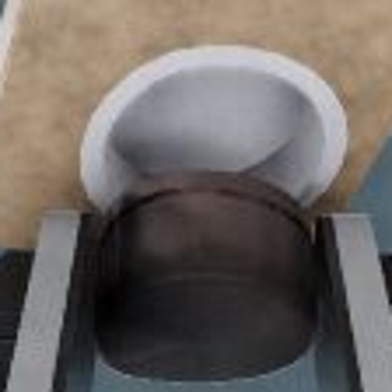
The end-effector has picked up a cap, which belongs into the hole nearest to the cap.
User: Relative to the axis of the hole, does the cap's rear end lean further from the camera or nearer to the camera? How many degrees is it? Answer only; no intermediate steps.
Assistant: Further, 6°
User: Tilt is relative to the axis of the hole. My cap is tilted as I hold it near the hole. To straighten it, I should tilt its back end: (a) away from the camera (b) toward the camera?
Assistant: b
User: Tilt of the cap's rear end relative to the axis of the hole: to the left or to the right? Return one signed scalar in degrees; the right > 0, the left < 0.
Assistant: -8
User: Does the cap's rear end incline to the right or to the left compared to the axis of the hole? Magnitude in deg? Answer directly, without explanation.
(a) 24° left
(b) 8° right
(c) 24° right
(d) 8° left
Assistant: d
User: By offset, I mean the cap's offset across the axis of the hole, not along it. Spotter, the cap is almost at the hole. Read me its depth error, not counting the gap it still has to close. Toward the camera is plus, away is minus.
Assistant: -10.3 mm
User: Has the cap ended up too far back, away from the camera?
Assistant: Yes
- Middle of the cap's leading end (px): (202, 232)
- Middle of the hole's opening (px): (212, 154)
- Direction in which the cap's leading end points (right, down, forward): [0.00, -0.70, 0.71]
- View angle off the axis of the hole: 46°
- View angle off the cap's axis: 56°
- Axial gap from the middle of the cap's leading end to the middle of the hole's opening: 4.9 mm
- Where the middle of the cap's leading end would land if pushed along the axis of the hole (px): (197, 207)
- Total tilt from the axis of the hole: 10°
